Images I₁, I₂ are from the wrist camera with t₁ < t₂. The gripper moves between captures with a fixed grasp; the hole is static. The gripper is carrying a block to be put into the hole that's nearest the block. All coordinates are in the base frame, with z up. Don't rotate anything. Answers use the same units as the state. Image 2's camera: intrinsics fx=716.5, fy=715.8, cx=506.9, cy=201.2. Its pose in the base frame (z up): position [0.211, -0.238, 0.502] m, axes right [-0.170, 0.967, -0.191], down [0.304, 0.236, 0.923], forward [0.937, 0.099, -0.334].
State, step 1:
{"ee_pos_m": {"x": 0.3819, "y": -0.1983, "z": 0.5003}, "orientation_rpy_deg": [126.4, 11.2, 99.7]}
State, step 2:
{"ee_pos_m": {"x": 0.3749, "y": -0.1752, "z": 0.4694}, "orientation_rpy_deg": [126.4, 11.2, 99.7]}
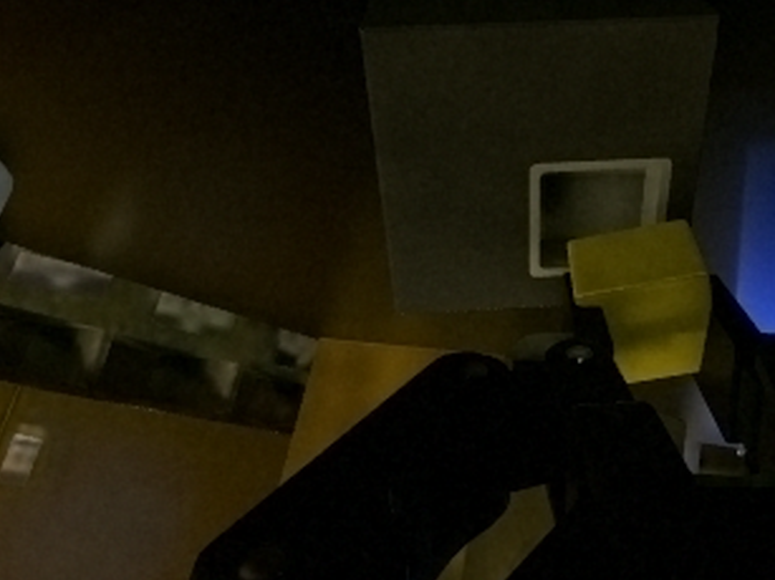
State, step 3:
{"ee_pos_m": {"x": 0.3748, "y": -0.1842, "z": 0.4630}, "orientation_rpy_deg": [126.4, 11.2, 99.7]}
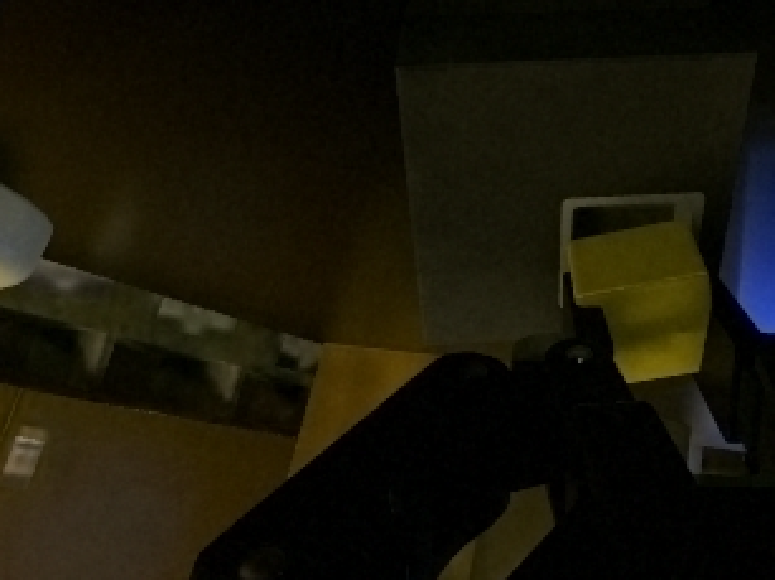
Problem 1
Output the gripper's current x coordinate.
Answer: 0.3748
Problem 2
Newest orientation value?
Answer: [126.4, 11.2, 99.7]
